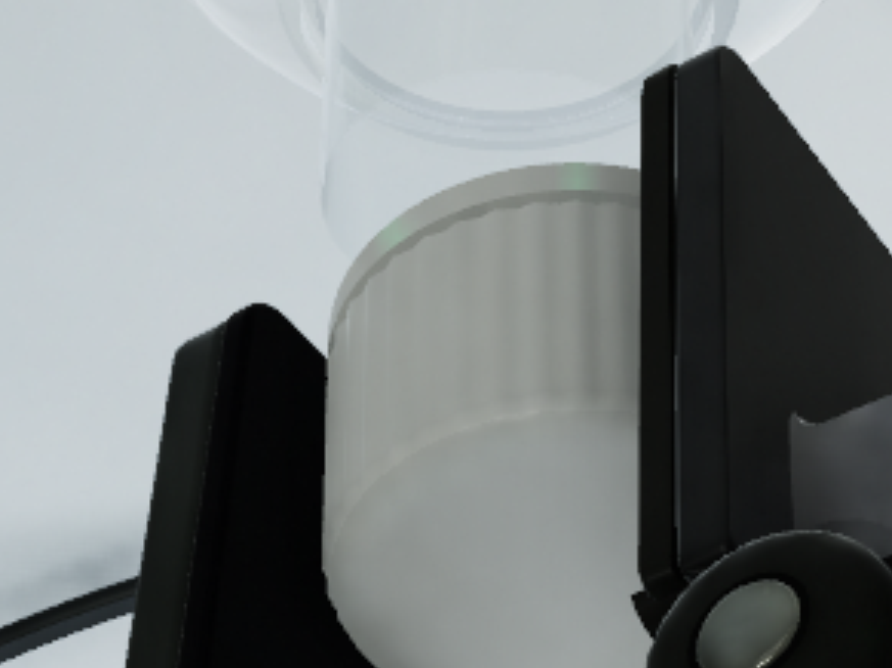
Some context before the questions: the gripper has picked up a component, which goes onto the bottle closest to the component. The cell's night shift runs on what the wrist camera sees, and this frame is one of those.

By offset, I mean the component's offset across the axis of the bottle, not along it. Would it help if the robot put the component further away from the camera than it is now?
No

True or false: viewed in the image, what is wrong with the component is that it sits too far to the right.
True

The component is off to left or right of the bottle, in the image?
Right

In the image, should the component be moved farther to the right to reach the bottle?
No

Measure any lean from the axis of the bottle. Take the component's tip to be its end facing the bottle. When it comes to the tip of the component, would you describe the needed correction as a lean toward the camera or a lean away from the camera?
Toward

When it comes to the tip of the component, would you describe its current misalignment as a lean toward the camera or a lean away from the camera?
Away
